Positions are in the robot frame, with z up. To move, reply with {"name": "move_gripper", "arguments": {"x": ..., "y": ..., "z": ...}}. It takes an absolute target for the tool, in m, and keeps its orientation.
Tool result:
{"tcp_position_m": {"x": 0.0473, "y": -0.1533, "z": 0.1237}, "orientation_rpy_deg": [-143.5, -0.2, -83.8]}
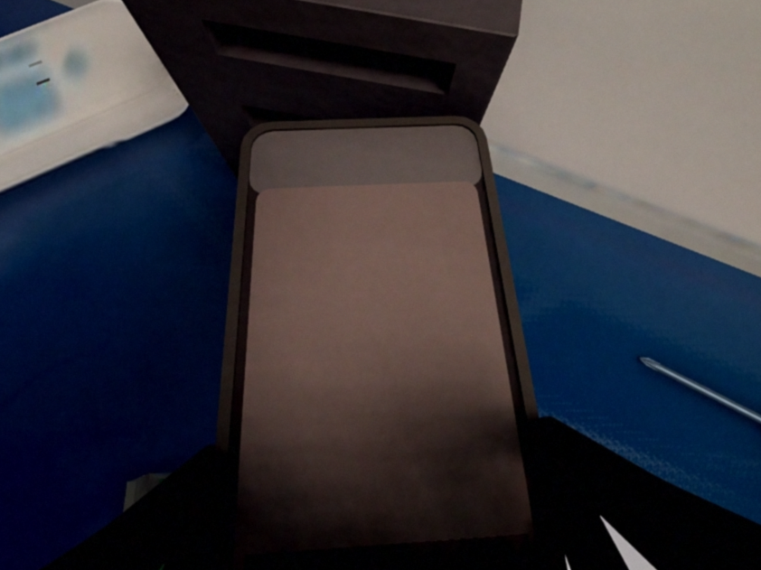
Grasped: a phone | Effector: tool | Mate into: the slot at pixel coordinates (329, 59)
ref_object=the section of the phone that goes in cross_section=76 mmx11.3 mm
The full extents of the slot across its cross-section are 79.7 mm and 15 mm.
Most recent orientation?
[-143.5, -0.2, -83.8]
